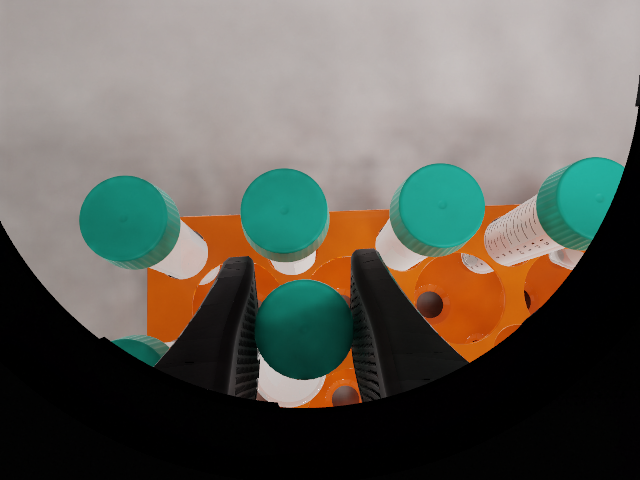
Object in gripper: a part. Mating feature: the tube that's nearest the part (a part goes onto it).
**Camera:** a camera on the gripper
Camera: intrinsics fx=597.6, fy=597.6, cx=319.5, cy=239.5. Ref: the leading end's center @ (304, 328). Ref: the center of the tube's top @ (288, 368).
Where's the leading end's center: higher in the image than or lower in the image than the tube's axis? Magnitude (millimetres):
higher, 8.6 mm
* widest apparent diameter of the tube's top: 77 px
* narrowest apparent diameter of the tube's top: 74 px
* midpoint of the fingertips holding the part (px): (302, 282)
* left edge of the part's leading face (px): (255, 328)
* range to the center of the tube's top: 13.4 cm
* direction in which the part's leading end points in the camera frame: [-0.01, 0.14, 0.99]
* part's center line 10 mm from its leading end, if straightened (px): (304, 328)
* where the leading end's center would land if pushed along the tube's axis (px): (305, 328)
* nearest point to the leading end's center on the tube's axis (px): (288, 369)
